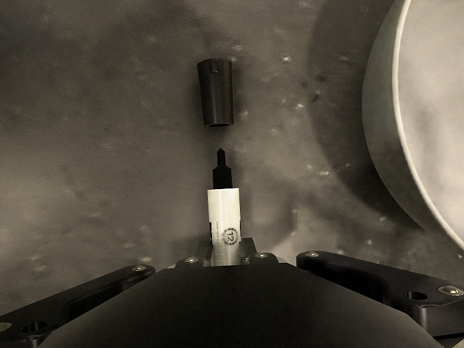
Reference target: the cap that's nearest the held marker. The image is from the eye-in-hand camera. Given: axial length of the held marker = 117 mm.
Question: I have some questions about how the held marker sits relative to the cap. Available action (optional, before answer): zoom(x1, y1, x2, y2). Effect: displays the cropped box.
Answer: zoom(170, 110, 280, 220)
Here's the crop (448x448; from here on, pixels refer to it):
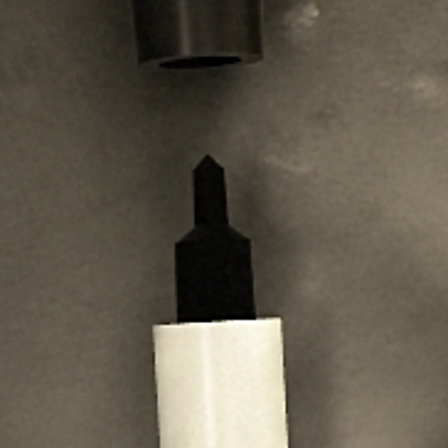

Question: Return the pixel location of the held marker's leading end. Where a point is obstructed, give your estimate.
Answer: [207, 153]

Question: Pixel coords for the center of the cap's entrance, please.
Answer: [200, 62]

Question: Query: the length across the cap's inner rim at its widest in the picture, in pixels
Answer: 83 px

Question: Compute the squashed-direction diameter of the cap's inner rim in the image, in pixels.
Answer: 11 px

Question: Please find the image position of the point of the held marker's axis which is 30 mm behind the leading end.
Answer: [221, 395]

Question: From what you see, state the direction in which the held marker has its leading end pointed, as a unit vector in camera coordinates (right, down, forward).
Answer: [-0.06, -1.00, 0.05]

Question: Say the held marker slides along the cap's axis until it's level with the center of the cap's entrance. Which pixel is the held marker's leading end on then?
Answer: [200, 58]

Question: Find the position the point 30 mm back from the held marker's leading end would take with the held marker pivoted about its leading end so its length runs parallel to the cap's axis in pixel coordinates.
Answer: [225, 393]

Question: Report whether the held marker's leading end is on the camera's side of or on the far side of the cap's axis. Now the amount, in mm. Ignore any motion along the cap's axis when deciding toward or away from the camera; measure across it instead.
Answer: Unclear from this view: probably between 12.0 mm to the camera's side and 1.0 mm to the camera's side. A closer look or another angle would help.

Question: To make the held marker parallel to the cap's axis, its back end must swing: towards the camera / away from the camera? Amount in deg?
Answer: Away, 3 deg
